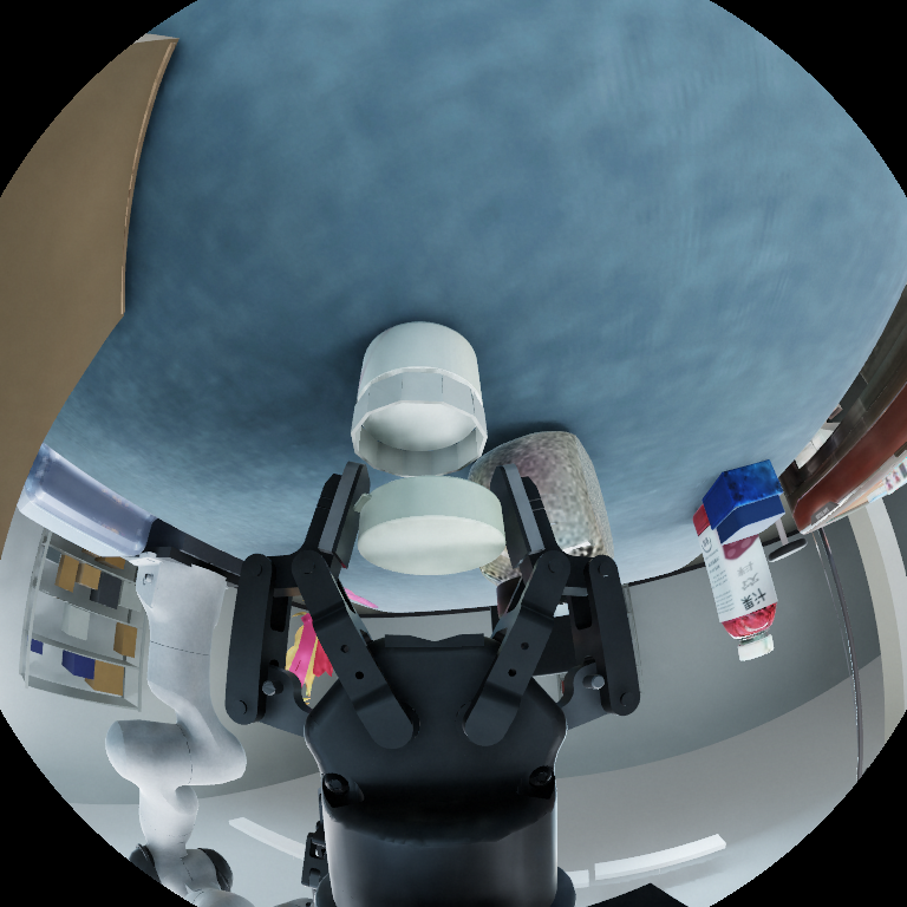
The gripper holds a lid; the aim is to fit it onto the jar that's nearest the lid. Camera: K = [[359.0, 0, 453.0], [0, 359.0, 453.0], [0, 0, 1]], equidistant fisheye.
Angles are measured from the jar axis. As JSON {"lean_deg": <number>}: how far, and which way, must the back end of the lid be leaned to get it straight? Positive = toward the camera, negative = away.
{"lean_deg": -5.1}

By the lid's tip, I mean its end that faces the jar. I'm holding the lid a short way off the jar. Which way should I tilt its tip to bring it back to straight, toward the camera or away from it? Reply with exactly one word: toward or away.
toward

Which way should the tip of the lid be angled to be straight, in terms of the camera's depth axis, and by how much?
Toward the camera, 5.1°

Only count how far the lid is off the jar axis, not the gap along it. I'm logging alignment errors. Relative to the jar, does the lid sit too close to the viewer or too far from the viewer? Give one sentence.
It sits too far from the viewer.

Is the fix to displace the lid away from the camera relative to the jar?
No

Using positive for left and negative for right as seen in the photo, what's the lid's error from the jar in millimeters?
-4 mm

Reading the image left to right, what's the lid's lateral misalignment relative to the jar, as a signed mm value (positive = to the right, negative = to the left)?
+4 mm
